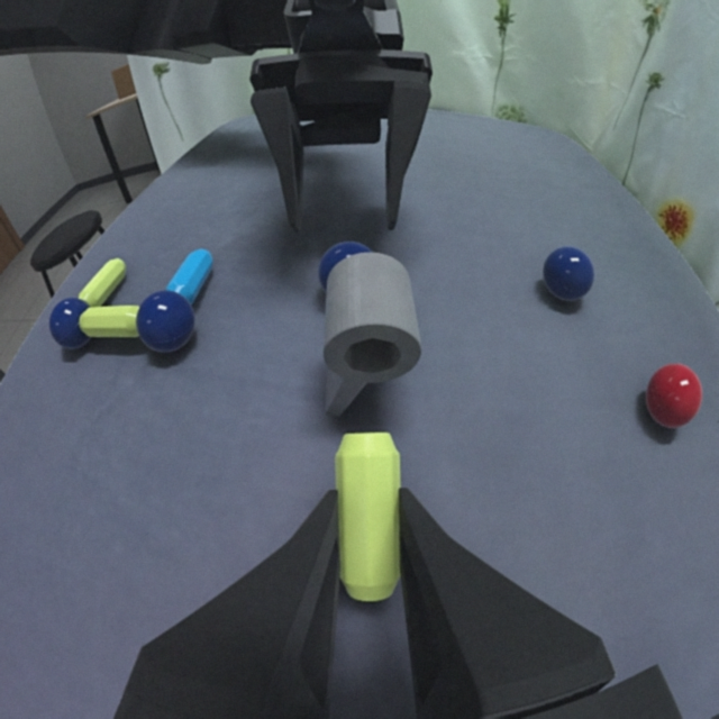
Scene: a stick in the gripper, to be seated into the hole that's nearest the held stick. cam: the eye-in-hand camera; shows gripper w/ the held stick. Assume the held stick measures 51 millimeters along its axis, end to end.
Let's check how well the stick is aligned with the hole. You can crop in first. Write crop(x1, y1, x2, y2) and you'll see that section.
crop(170, 230, 530, 590)
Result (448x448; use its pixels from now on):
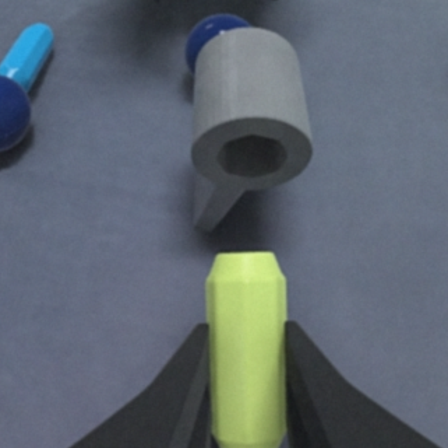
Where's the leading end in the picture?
[244, 253]
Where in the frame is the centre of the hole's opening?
[252, 157]
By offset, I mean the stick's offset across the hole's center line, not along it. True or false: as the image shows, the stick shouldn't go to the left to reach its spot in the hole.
True
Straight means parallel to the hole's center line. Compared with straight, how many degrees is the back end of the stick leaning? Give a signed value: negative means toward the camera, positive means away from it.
+23°
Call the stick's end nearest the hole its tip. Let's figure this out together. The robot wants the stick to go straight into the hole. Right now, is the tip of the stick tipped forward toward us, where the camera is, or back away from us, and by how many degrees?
Forward toward us, 23 degrees.
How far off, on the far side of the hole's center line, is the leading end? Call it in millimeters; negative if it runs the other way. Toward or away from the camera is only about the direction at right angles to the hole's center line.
0
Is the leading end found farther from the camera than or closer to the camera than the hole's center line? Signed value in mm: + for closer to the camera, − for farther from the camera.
0
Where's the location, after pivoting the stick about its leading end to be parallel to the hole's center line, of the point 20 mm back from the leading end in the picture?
[247, 333]
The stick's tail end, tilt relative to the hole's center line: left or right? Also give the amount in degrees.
1° left
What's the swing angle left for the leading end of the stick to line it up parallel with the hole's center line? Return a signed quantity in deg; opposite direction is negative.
+1
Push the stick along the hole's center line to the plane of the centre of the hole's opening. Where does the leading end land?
[241, 157]
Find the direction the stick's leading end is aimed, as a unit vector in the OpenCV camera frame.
[-0.02, -0.97, 0.22]
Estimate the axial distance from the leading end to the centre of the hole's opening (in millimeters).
29
